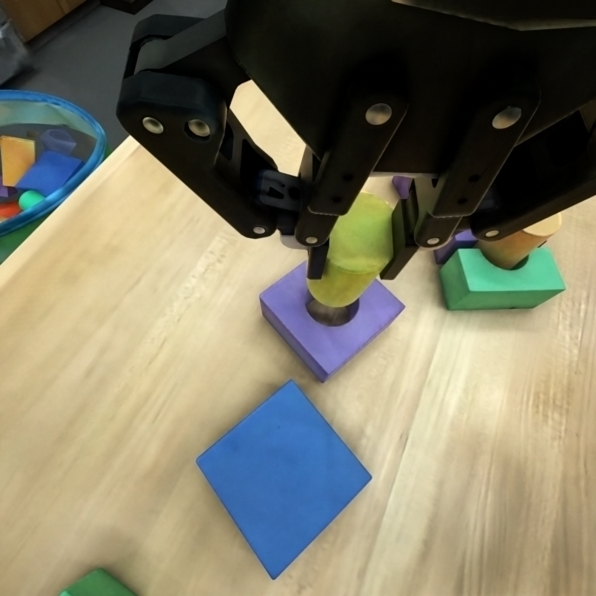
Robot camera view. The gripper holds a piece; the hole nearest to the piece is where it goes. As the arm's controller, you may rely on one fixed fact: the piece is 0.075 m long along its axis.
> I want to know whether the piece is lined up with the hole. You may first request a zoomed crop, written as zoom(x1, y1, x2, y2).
zoom(210, 140, 430, 360)
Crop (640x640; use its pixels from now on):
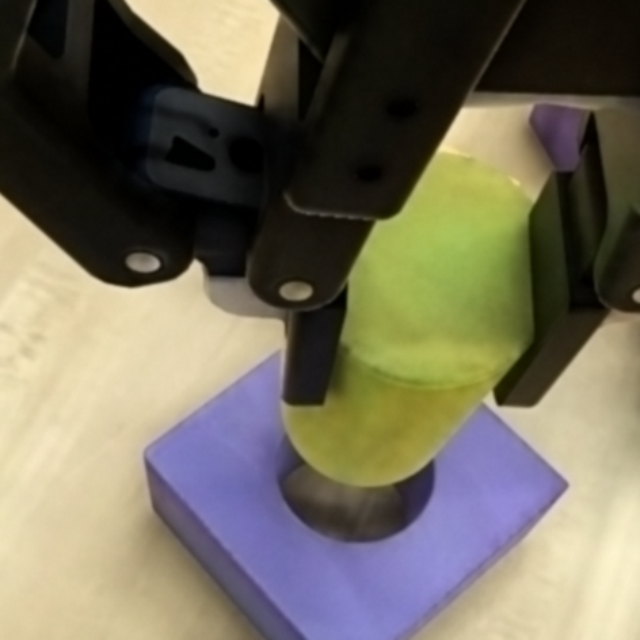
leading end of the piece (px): (366, 404)
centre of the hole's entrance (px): (355, 467)
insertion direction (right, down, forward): [-0.03, 0.41, 0.91]
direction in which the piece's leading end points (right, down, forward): [-0.02, 0.22, 0.98]
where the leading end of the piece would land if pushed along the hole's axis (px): (352, 450)
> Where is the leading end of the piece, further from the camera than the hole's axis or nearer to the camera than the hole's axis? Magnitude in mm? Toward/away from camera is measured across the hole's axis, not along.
4 mm further
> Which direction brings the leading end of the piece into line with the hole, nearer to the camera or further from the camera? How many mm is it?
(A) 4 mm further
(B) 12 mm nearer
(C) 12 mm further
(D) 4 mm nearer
D
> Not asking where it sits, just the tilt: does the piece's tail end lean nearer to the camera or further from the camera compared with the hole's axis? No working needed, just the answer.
nearer
